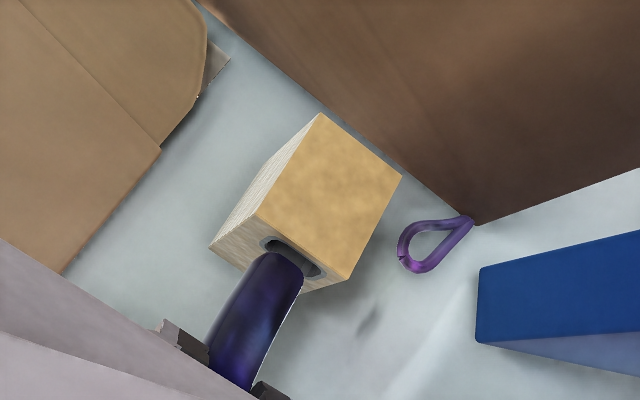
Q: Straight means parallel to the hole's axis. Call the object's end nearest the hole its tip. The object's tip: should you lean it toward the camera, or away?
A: toward

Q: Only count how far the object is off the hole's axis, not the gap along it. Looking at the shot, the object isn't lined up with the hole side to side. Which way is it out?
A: Left

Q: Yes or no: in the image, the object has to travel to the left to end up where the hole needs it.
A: No

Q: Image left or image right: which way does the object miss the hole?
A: Image left
